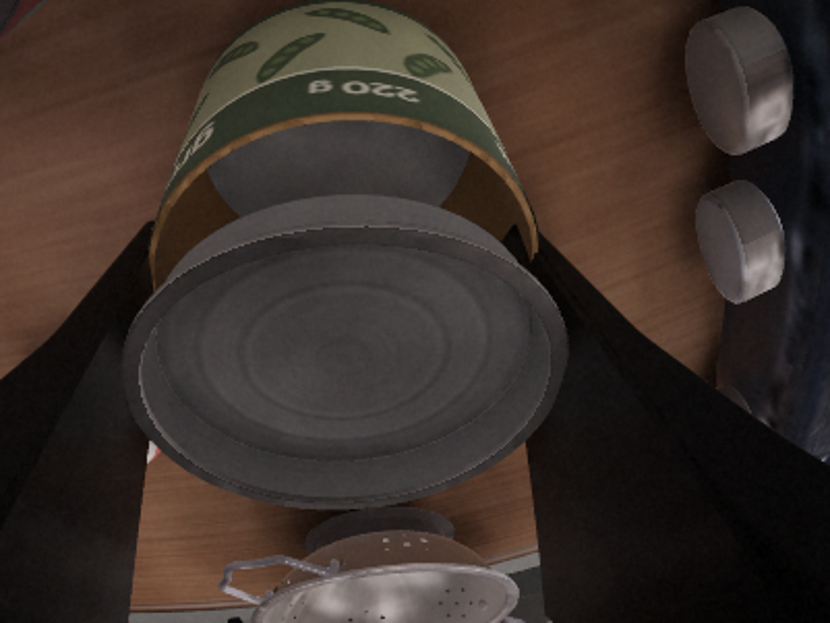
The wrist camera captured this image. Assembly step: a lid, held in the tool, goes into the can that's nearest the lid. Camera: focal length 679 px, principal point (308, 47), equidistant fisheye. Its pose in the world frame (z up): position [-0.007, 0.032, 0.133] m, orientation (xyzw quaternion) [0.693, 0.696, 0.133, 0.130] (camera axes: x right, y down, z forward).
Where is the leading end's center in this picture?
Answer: (344, 348)
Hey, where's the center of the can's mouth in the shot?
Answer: (346, 288)
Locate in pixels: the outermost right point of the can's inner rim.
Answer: (533, 268)
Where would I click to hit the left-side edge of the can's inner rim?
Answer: (157, 296)
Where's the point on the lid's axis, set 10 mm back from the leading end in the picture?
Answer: (347, 398)
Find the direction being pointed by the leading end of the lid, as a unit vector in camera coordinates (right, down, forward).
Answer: [0.00, -0.37, 0.93]
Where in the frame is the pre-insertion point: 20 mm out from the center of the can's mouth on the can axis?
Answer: (353, 384)
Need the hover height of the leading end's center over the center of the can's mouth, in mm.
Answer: 8.4 mm
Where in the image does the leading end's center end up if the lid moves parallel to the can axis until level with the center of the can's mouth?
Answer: (342, 311)
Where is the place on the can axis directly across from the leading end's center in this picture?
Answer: (348, 325)
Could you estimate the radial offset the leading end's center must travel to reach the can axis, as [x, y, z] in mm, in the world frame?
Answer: [-5.1, 0.4, 0.0]
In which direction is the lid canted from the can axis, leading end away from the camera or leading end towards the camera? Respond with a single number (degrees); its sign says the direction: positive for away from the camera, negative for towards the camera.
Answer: 0
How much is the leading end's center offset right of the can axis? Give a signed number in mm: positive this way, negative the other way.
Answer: -0.8
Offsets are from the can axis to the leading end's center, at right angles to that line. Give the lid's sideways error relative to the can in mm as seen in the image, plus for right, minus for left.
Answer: -0.8 mm
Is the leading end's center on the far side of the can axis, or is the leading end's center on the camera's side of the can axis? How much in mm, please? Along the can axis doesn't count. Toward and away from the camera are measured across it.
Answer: Far side, 5.1 mm
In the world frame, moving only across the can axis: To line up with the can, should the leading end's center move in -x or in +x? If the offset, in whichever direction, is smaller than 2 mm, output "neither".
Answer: -x
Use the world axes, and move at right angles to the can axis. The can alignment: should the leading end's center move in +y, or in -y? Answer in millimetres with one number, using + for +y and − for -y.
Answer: 0.4
